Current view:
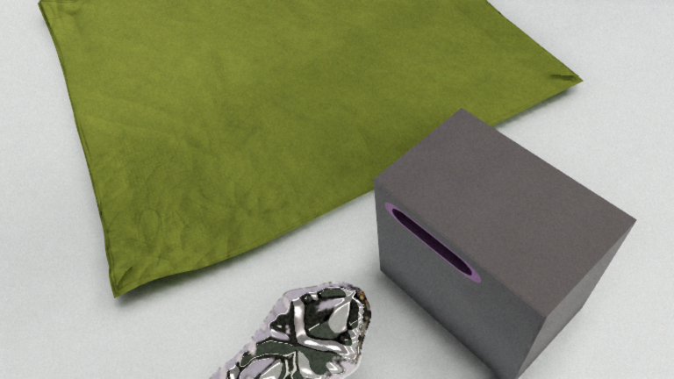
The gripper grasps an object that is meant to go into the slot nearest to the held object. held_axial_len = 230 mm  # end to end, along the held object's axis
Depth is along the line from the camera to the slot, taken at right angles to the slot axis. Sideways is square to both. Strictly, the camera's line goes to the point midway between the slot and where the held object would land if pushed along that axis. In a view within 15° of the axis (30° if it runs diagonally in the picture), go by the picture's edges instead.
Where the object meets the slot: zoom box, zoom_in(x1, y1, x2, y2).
zoom_in(160, 59, 480, 379)
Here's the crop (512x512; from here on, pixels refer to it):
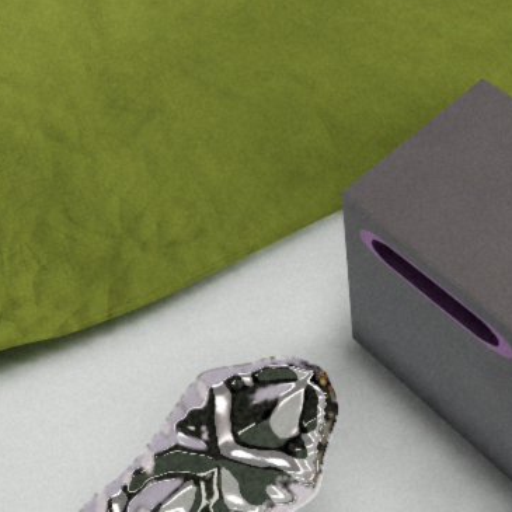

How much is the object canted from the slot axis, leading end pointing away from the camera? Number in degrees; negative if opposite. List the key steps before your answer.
If it were straight, the object would be seen about 75° from end-on
It's seen about 77° from end-on
Its rear end leans 77 - 75 = 2° away from the camera, so its leading end points towards the camera
Final answer: -2

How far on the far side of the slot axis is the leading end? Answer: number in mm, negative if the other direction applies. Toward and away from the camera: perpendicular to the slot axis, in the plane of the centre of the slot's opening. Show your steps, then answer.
Leading end at [322, 370], slot at [432, 290]
Gap along the axis ≈ 22.2 mm
Pushed straight in, it lands at [422, 281]
Its miss has a component of 1.0 px away from the camera
Scale that way ≈ 2.46 px/mm
Offset = 1.0 / 2.46 = 0.4 mm
Final answer: 0.4

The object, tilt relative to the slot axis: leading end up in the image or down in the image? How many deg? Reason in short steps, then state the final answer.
Leading end at [322, 370]
20 mm back along its center line: [223, 462]
If it were straight, that would be at [221, 459]
The difference has a component of 2.7 px down in the image
At about 6.99 px/mm, that's 2.7 / 6.99 = 0.4 mm
Its rear end leans asin(0.4 / 20) = 1° that way, so its leading end points up in the image
Final answer: 1° up
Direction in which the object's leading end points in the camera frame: [0.73, -0.61, 0.31]
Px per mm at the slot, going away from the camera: 2.5
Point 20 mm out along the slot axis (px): [342, 371]
